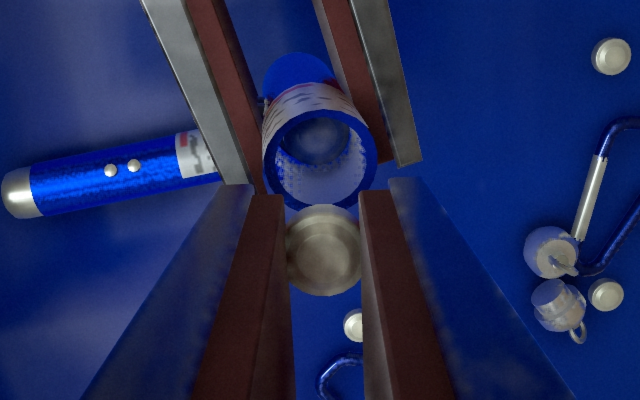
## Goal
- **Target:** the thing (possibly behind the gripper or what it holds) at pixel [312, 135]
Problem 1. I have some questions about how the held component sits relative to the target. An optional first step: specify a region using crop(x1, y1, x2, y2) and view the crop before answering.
crop(180, 20, 480, 320)
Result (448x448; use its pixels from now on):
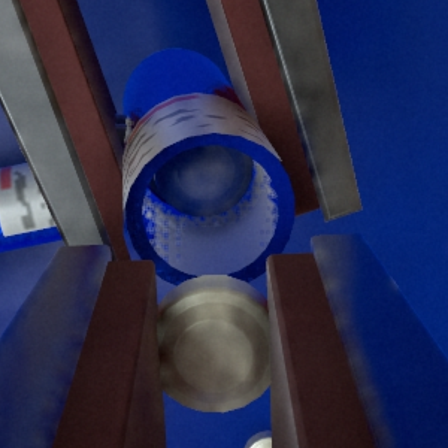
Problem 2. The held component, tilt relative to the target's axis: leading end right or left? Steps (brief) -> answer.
Leading end at [214, 335]
10 mm back along its center line: [213, 397]
If it were straight, that would be at [225, 396]
The difference has a component of 12.0 px left
At about 16.79 px/mm, that's 12.0 / 16.79 = 0.7 mm
Its back end leans asin(0.7 / 10) = 4° that way, so its leading end points right
Final answer: right
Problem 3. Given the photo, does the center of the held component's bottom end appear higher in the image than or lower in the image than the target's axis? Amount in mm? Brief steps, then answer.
Leading end at [214, 335], target at [197, 171]
Gap along the axis ≈ 24.0 mm
Pushed straight on, it lands at [197, 237]
Its miss has a component of 65.3 px toward the bottom of the picture
Scale that way ≈ 10.92 px/mm
Offset = 65.3 / 10.92 = 6.0 mm
Final answer: 6.0 mm lower
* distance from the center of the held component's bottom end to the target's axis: 6.0 mm
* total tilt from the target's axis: 4°
